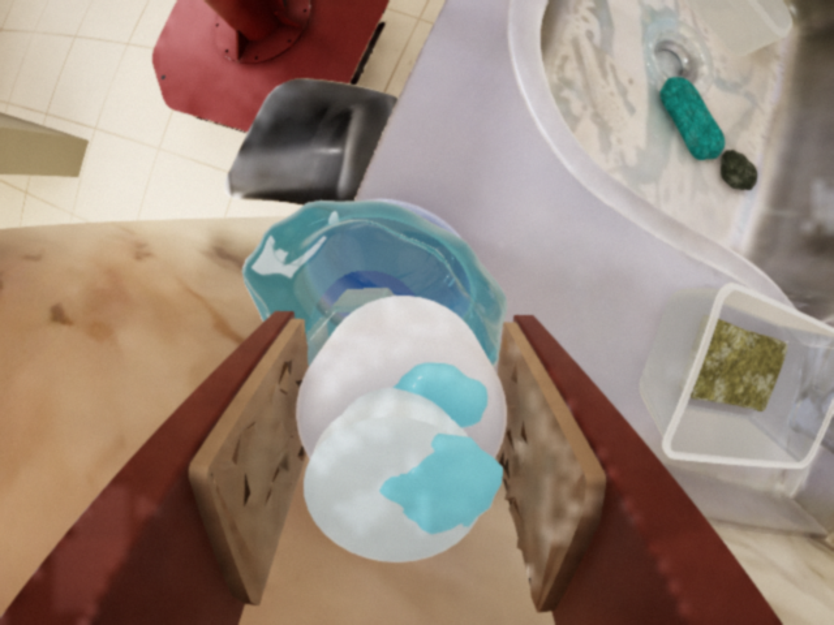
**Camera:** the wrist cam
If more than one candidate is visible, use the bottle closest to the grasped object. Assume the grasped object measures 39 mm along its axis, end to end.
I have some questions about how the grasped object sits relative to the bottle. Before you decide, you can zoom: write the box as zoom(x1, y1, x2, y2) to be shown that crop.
zoom(250, 250, 600, 600)
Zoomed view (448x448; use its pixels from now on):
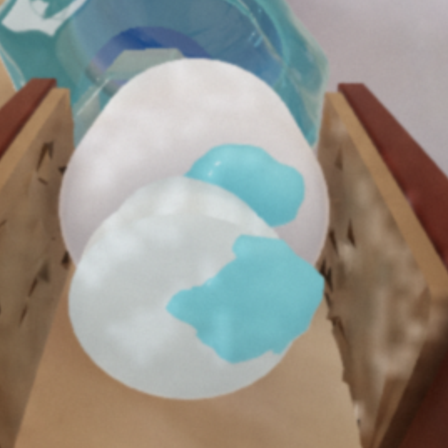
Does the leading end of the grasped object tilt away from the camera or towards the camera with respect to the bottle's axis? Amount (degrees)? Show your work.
Leading end at (196, 163)
30 mm back along its center line: (191, 266)
If it were straight, that would be at (188, 277)
The difference has a component of 10.7 px towards the camera
At about 8.69 px/mm, that's 10.7 / 8.69 = 1.2 mm
Its tail end leans asin(1.2 / 30) = 2° that way, so its leading end points away from the camera
Answer: Away, 2 degrees
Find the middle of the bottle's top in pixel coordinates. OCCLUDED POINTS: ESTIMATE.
(140, 144)
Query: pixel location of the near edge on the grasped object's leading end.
(220, 61)
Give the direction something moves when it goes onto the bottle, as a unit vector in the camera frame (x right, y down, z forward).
[-0.01, -0.22, 0.98]
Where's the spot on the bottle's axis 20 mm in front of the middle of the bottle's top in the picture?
(121, 197)
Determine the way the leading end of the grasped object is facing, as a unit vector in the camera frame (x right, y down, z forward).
[-0.02, -0.18, 0.98]
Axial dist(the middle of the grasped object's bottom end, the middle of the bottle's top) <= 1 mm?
No
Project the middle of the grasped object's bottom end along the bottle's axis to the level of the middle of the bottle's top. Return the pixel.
(197, 147)
